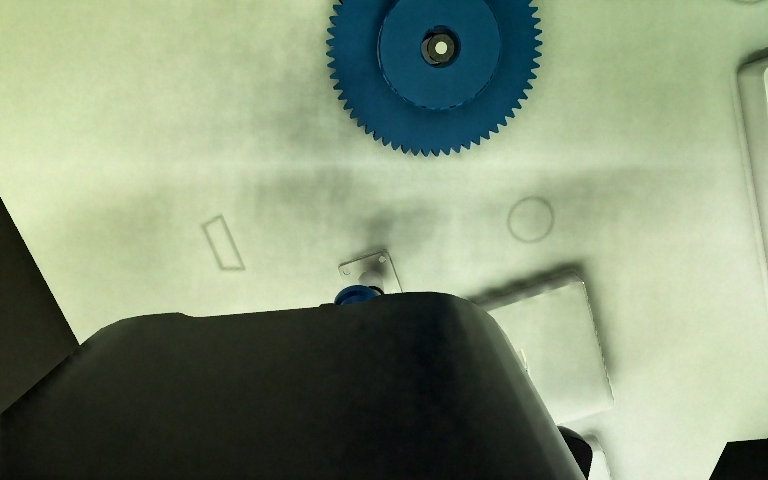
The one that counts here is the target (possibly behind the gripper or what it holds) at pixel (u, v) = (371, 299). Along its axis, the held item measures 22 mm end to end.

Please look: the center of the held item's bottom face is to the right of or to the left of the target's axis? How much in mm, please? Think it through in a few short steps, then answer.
Leading end at (357, 305), target at (371, 299)
Gap along the axis ≈ 4.9 mm
Pushed straight on, it lands at (357, 299)
Its miss has a component of 14.2 px to the left
Scale that way ≈ 3.24 px/mm
Offset = 14.2 / 3.24 = 4.4 mm
=> 4.4 mm left
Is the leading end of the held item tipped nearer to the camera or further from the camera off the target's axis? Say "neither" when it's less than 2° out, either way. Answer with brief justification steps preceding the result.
Leading end at (357, 305)
10 mm back along its center line: (357, 322)
If it were straight, that would be at (357, 319)
The difference has a component of 3.8 px further from the camera
At about 3.25 px/mm, that's 3.8 / 3.25 = 1.2 mm
Its rear end leans asin(1.2 / 10) = 7° that way, so its leading end points nearer to the camera
=> Nearer
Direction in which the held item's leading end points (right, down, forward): [-0.03, -0.38, 0.92]
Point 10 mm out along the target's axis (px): (372, 311)
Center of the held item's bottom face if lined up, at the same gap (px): (372, 305)
